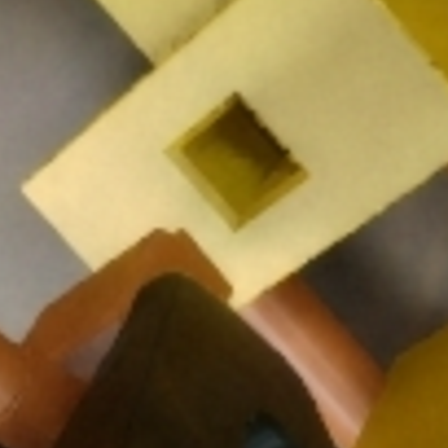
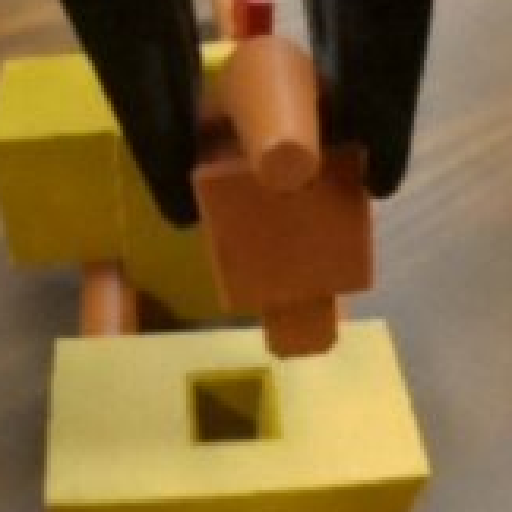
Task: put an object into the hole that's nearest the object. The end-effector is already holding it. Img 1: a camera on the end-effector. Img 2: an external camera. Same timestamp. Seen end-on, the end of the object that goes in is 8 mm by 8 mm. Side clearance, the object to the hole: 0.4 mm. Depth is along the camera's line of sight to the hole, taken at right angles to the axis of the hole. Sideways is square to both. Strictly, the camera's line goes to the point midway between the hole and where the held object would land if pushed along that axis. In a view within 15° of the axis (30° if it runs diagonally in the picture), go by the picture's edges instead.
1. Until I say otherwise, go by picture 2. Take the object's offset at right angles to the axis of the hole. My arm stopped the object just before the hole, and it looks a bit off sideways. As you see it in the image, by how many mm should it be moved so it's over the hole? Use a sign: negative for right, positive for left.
+7.0 mm

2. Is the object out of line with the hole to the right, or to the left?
right

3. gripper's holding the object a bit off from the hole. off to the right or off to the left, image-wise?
to the right

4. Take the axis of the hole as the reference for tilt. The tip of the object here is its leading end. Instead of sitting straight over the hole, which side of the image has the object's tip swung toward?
Right

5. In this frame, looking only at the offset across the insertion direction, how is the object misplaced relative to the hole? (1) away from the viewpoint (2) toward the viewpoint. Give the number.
1

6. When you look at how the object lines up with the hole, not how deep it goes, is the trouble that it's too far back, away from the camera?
Yes

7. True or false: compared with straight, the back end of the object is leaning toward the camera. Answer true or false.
false

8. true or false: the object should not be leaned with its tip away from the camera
false
